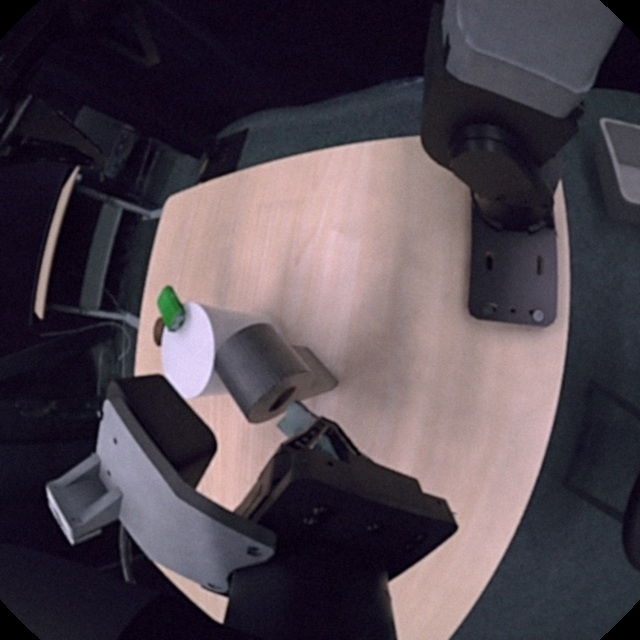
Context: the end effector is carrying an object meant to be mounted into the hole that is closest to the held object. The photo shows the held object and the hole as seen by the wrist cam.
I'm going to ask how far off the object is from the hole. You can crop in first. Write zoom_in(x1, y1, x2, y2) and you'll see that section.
zoom_in(240, 370, 350, 480)
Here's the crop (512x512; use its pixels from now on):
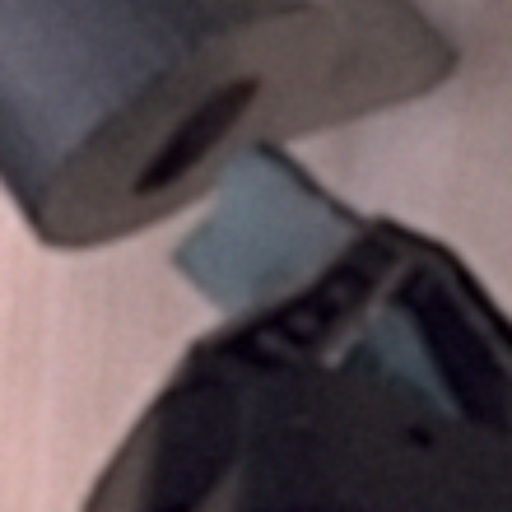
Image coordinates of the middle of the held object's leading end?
(218, 200)
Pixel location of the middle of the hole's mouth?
(196, 138)
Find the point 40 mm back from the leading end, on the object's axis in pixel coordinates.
(428, 383)
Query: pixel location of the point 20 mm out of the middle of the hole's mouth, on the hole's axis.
(278, 242)
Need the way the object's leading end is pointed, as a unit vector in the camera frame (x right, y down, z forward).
[-0.74, -0.54, 0.40]
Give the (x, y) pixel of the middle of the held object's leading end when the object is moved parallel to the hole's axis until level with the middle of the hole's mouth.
(180, 150)
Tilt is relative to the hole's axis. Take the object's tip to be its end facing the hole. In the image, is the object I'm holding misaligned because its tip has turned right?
No
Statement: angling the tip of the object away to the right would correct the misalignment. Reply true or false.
true
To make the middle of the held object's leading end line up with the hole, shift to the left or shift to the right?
Right
